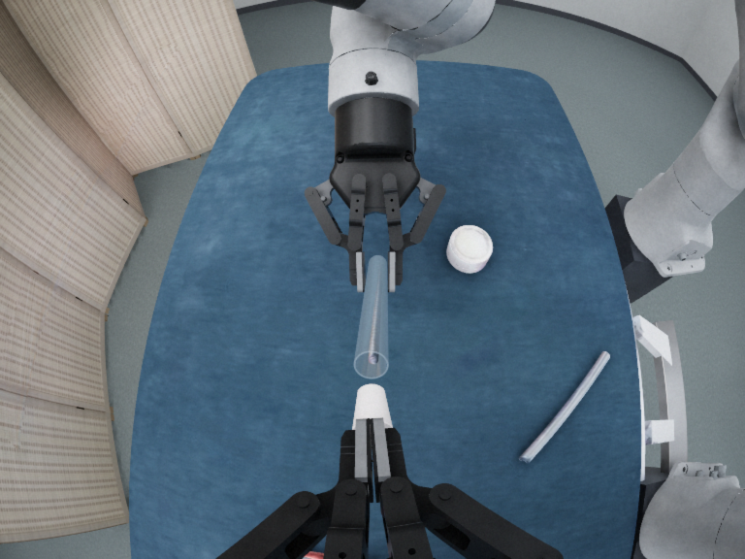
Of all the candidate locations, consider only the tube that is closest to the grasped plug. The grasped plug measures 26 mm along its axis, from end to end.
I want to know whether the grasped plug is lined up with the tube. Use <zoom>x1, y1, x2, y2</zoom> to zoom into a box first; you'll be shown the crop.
<zoom>310, 320, 430, 440</zoom>
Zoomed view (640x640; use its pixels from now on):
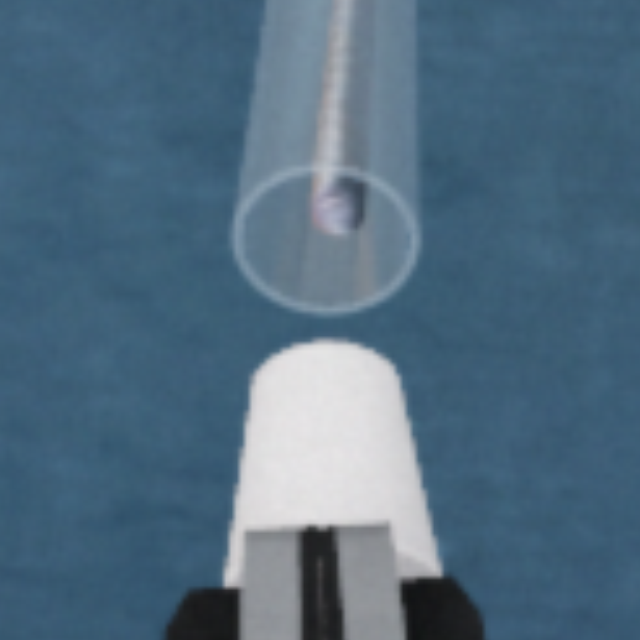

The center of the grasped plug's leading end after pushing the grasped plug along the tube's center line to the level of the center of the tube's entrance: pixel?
[331, 272]

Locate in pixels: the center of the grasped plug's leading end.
[325, 380]

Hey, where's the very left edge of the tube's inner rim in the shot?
[241, 238]

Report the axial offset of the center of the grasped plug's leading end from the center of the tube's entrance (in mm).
19.2 mm

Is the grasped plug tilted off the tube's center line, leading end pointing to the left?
Yes

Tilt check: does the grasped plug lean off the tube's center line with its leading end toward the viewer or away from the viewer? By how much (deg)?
Toward, 14°

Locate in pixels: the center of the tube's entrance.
[325, 243]

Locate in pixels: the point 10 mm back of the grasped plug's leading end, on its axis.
[328, 459]

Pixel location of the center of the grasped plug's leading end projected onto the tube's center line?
[319, 350]

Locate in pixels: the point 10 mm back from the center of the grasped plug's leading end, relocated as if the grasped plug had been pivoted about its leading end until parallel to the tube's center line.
[322, 443]

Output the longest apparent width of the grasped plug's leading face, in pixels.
147 px

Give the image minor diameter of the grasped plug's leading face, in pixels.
83 px

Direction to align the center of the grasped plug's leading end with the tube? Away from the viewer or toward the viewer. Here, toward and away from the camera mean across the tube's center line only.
Toward

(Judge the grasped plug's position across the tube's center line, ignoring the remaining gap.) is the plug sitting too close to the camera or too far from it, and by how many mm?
too far from the camera, 4.0 mm

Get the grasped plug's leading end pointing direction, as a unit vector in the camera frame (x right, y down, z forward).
[-0.03, -0.58, 0.82]

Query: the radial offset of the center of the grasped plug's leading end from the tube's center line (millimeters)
4.1 mm
